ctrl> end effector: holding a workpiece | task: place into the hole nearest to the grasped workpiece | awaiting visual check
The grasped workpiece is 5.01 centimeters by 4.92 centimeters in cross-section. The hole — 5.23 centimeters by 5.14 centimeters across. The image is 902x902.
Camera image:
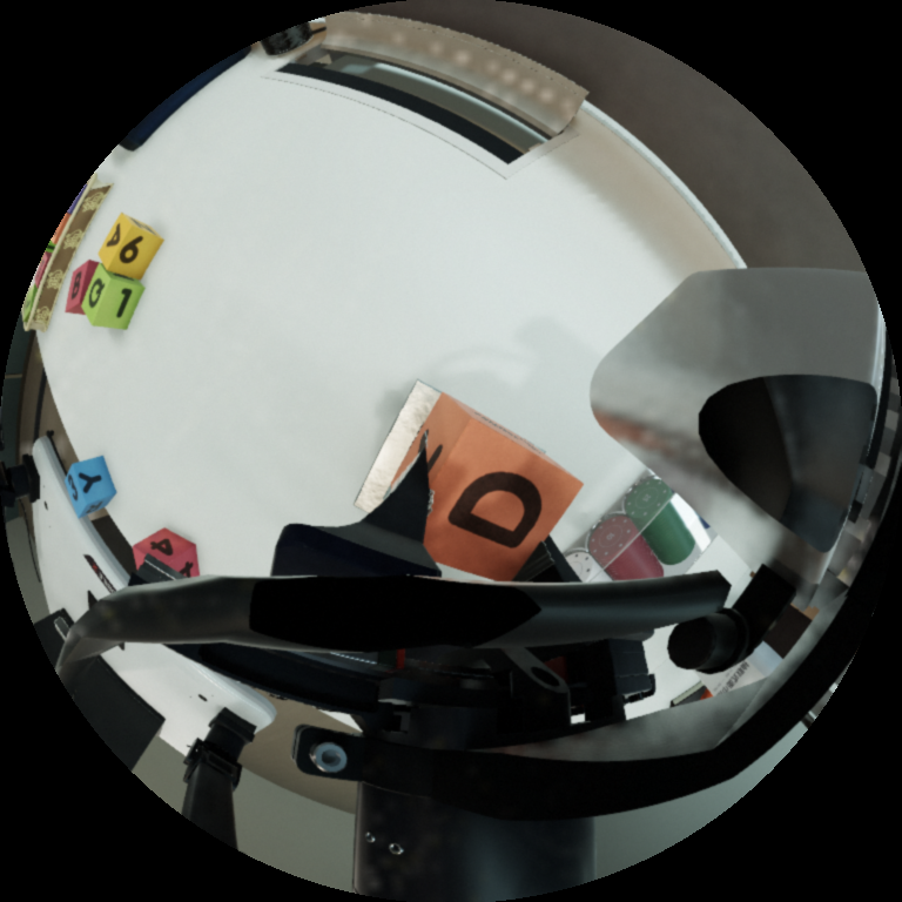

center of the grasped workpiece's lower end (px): (461, 461)
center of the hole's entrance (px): (443, 482)
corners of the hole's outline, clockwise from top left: (424, 419), (507, 465), (461, 539), (382, 499)
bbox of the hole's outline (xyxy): [382, 419, 507, 539]
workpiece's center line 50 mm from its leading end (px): (494, 515)
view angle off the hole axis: 16 degrees
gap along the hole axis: 22.6 mm
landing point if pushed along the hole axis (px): (458, 452)
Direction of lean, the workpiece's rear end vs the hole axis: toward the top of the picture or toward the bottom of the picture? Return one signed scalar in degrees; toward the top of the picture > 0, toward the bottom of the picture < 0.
-9
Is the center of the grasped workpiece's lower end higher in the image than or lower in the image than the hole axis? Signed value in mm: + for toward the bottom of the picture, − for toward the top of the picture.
-17.0
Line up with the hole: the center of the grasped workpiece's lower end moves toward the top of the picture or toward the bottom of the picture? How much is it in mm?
down, 17.0 mm
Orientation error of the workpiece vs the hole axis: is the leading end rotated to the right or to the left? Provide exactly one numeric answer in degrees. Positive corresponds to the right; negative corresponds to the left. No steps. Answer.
-9
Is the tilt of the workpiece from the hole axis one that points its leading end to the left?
yes
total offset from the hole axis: 18.8 mm
